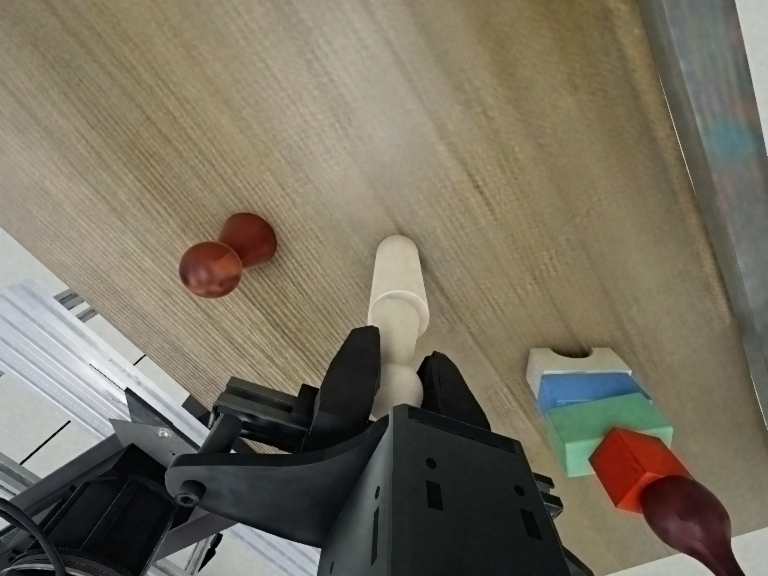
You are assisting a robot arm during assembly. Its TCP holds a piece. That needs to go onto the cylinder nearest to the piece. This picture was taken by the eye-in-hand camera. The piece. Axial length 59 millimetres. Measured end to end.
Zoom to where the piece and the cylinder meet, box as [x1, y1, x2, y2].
[300, 280, 470, 450]
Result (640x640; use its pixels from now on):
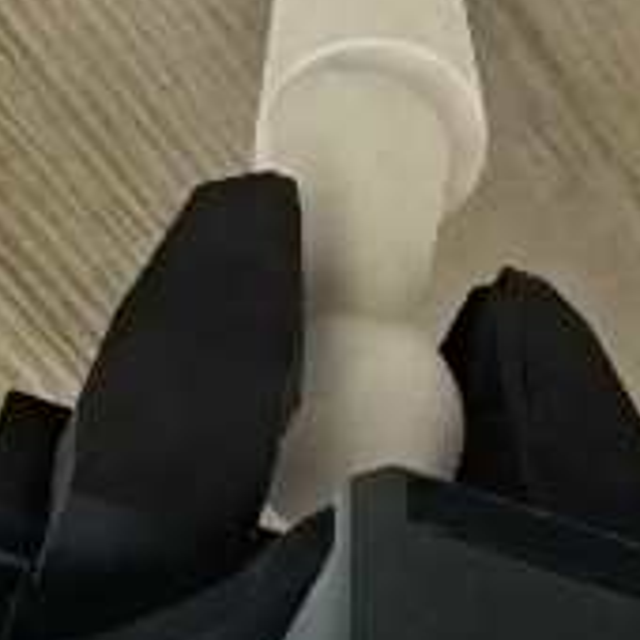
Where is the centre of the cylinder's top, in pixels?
x=371, y=148
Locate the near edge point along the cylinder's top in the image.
x=370, y=43
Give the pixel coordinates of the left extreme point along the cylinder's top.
x=255, y=149
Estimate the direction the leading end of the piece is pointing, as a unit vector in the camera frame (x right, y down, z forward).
[0.03, -0.43, 0.90]
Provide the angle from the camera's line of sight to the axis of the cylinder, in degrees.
30.0
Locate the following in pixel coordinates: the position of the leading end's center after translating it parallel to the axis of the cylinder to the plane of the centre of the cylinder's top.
x=351, y=147
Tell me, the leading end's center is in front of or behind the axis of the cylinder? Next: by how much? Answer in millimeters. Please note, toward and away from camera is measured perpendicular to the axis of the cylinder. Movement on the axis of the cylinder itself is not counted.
0.3 mm in front
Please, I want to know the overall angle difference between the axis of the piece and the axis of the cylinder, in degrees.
0.4
